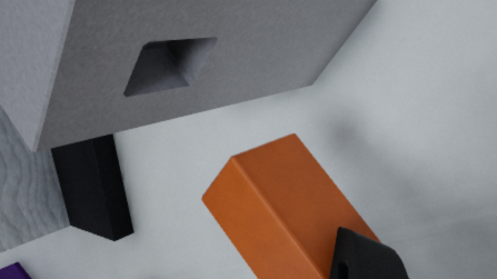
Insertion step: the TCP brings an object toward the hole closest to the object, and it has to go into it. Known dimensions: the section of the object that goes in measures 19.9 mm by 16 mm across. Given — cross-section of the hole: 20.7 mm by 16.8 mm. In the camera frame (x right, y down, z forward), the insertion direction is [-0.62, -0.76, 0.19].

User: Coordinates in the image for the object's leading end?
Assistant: (248, 163)
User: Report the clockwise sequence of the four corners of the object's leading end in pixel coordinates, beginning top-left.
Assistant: (229, 154), (296, 129), (262, 170), (197, 199)
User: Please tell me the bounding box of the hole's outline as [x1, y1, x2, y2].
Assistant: [121, 36, 219, 97]
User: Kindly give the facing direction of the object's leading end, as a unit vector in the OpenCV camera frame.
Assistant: [-0.61, -0.77, 0.17]
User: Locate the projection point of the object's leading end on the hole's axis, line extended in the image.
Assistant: (250, 167)
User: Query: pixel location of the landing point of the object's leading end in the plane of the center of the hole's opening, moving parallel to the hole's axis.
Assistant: (166, 59)
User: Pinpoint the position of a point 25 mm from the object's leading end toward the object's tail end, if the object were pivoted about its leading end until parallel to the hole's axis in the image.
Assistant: (321, 257)
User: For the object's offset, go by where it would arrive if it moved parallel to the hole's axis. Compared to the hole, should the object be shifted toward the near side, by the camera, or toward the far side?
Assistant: Toward the far side, 4 mm.
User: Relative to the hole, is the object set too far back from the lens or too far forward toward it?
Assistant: Too far forward toward the lens, 4 mm.
